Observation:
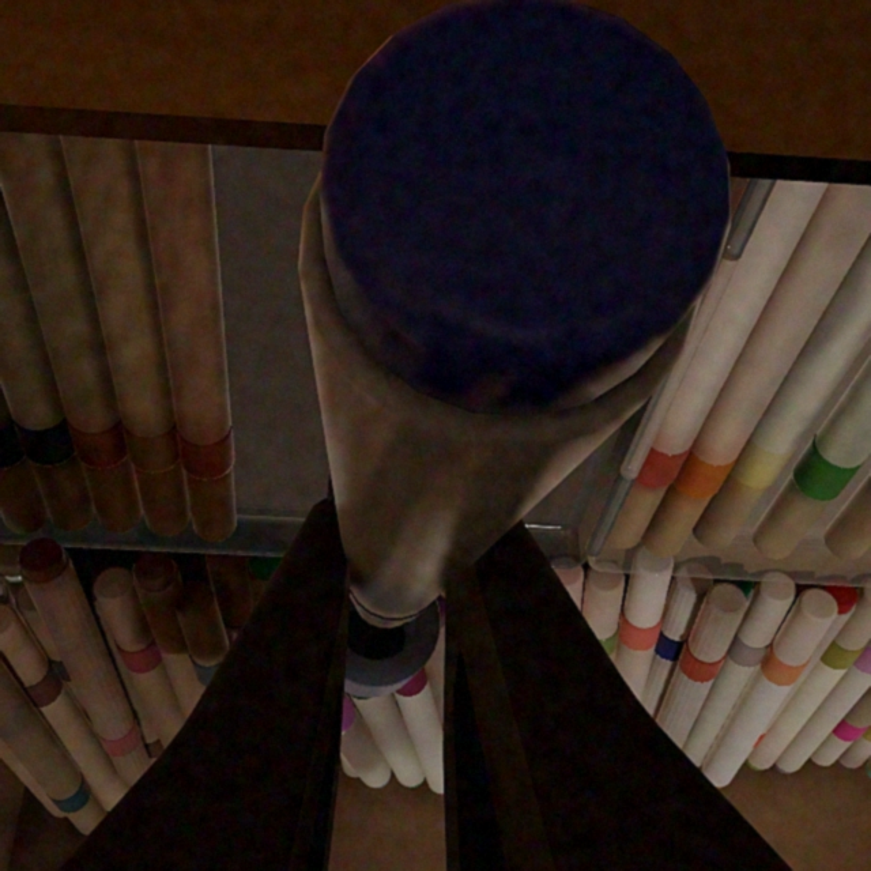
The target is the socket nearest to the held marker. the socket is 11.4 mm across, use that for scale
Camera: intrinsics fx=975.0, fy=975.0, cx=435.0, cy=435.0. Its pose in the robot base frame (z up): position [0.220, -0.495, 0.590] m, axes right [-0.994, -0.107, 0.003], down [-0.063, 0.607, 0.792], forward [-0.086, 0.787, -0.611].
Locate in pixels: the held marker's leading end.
[386, 594]
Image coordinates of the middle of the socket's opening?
[377, 621]
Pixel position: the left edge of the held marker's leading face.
[353, 594]
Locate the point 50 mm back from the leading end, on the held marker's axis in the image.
[399, 557]
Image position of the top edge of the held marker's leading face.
[387, 561]
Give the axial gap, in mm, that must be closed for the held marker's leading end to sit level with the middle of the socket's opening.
Can't tell exactly from nearly end-on: probably 0 to 13 mm. A side view would settle it.
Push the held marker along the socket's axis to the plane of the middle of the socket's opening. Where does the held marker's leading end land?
[384, 599]
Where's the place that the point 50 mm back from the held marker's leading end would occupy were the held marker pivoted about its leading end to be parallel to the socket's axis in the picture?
[413, 516]
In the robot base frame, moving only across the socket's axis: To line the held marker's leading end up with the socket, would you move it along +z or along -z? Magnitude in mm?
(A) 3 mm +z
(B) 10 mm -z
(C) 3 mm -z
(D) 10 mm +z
A
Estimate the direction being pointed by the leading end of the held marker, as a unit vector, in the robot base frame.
[-0.03, 0.91, -0.41]
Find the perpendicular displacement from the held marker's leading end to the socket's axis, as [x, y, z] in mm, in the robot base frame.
[1.0, 1.1, 3.2]
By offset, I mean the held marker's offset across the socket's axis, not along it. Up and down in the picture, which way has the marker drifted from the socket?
Up
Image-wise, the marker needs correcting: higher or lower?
Lower
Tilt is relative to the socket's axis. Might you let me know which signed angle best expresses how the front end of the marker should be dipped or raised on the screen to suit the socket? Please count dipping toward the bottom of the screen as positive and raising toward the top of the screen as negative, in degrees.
+5°
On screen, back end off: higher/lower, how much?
Lower, 5°
